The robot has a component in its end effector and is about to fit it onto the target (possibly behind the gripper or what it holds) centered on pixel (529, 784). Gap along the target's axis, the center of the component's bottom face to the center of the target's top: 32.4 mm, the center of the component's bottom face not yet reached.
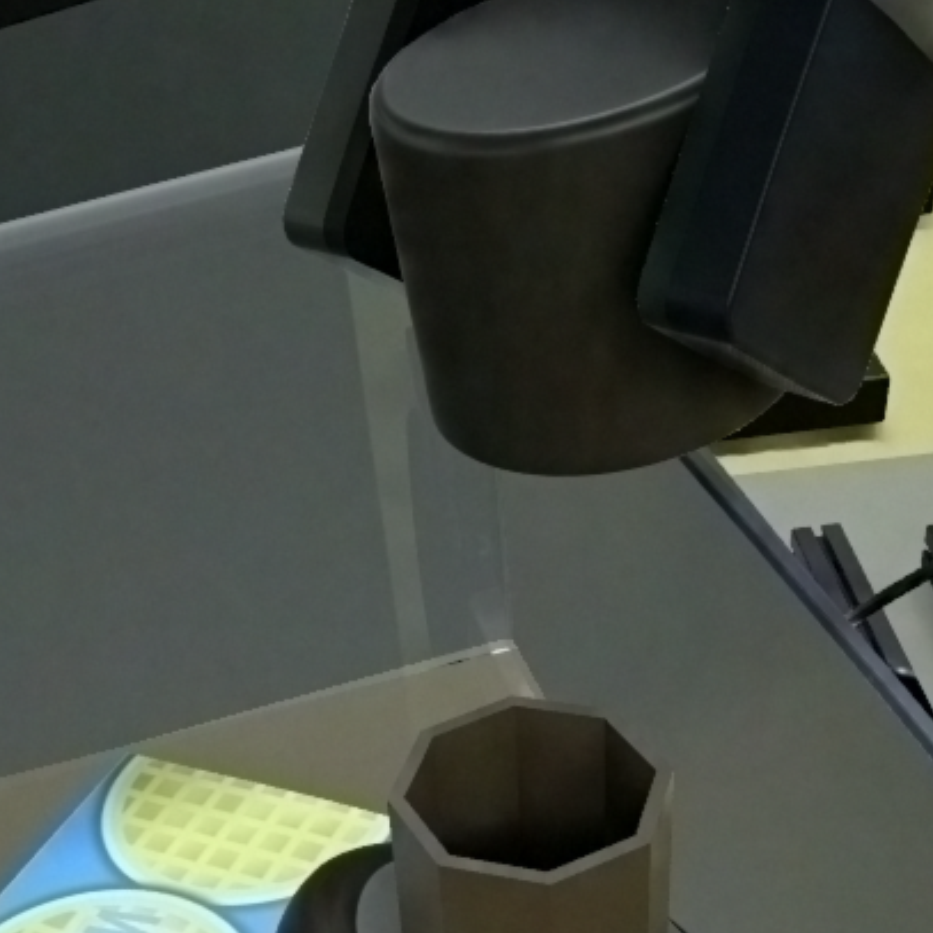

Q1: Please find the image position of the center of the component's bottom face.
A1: (614, 370)
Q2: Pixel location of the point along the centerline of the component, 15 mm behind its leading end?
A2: (586, 197)
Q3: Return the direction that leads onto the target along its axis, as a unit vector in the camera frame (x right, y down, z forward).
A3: [0.10, 0.74, 0.66]
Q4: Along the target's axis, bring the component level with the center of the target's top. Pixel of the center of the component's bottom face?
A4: (613, 682)
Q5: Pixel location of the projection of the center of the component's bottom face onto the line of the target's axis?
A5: (516, 466)
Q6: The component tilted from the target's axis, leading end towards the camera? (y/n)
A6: No
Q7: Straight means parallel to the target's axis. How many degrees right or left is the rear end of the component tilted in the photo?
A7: 8° left.
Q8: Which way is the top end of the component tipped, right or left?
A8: It's tipped left.
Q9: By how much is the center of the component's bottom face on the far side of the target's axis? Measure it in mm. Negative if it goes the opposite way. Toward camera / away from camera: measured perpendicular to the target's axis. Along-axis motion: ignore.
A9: +14.1
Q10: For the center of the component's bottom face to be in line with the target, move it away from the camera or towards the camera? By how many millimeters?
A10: 14.1 mm towards
